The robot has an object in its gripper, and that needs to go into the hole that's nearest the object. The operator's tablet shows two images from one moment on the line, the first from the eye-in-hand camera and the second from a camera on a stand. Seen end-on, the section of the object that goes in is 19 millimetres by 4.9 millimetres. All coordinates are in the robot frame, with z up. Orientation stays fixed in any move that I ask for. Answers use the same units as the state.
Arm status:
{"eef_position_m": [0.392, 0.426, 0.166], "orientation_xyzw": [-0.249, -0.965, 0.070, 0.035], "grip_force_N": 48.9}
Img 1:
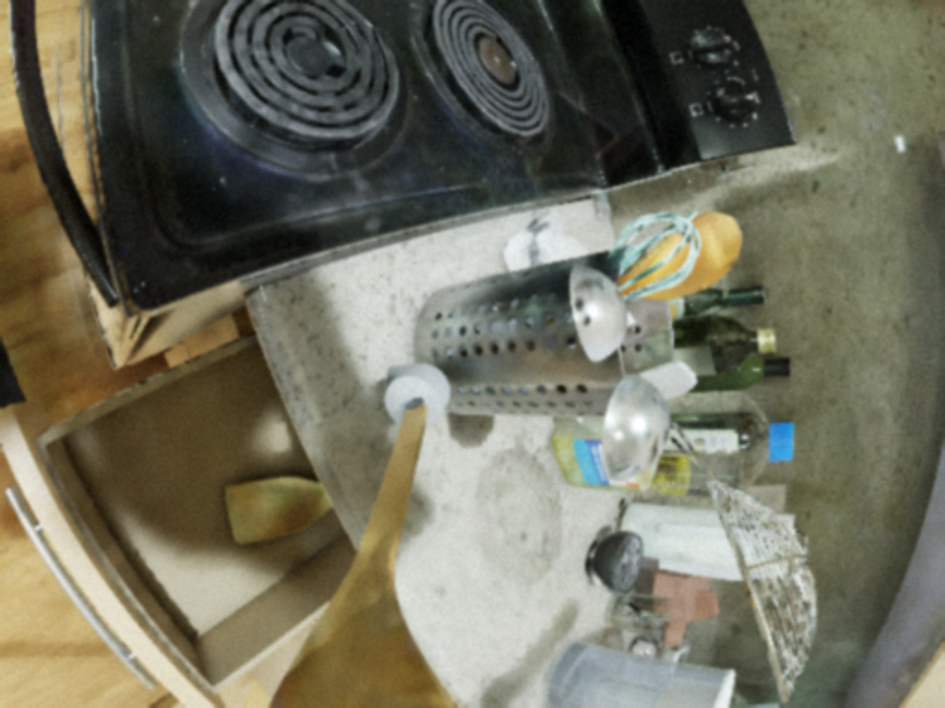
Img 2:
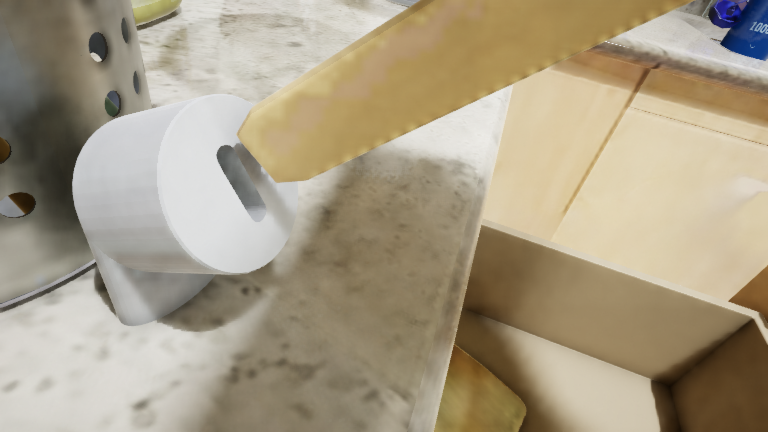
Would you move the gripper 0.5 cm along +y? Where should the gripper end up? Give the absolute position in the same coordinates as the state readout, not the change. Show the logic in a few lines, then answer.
Now at [0.392, 0.426, 0.166]
Move by [0.000, 0.005, 0.000]
x: 0.392 + 0.000 = 0.392
y: 0.426 + 0.005 = 0.431
z: 0.166 + 0.000 = 0.166
Answer: [0.392, 0.431, 0.166]
